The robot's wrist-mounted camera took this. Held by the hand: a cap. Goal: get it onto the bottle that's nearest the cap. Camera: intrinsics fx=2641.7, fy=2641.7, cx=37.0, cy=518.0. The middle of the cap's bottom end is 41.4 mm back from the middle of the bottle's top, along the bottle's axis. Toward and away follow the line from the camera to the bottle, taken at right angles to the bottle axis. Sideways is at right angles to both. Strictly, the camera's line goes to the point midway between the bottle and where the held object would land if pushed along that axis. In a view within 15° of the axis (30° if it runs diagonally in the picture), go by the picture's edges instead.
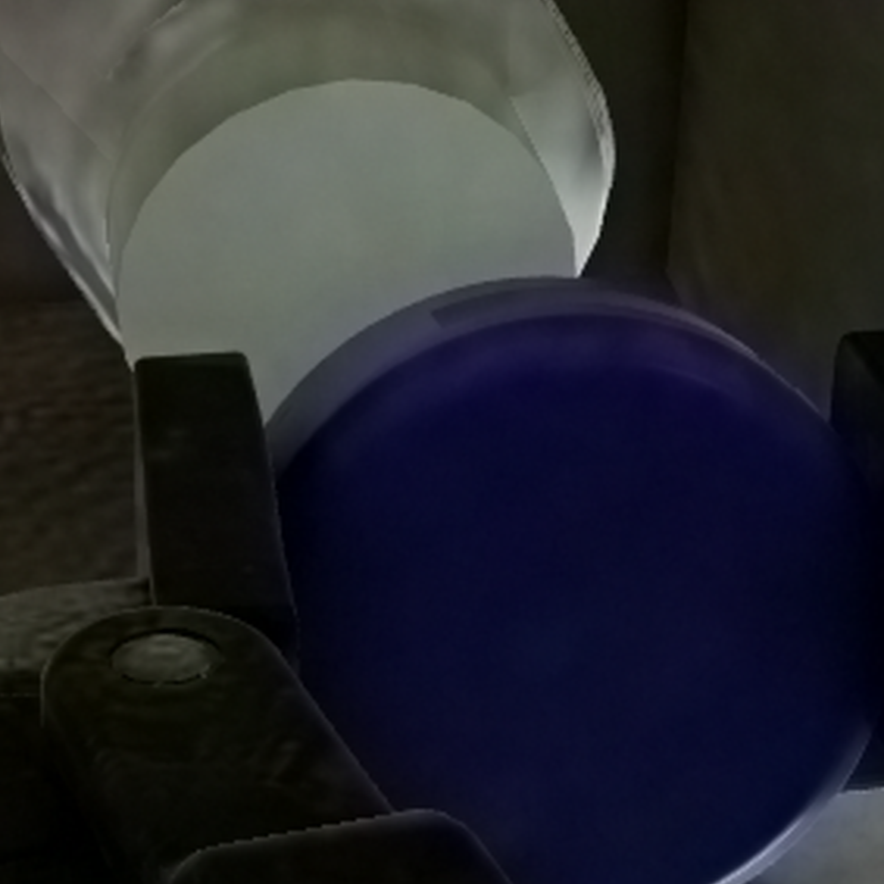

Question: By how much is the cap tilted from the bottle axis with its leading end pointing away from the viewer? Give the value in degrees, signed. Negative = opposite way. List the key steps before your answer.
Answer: If it were straight, the cap would be seen about 32° from end-on
It's seen about 19° from end-on
Its rear end leans 32 - 19 = 13° toward the viewer, so its leading end points away from the viewer
Final answer: +13

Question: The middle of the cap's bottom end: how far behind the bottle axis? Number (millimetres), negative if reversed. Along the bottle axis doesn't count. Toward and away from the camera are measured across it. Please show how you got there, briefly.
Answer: Leading end at [522, 568], bottle at [347, 297]
Gap along the axis ≈ 41.4 mm
Pushed straight on, it lands at [427, 309]
Its miss has a component of 37.5 px away from the viewer
Scale that way ≈ 11.41 px/mm
Offset = 37.5 / 11.41 = 3.3 mm
Final answer: +3.3

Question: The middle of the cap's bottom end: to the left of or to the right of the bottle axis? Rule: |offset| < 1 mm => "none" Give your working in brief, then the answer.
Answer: Leading end at [522, 568], bottle at [347, 297]
Gap along the axis ≈ 41.4 mm
Pushed straight on, it lands at [427, 309]
Its miss has a component of 72.1 px to the right
Scale that way ≈ 12.78 px/mm
Offset = 72.1 / 12.78 = 5.6 mm
Final answer: right
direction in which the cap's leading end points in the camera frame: [0.00, -0.26, 0.97]
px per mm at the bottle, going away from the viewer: 11.5
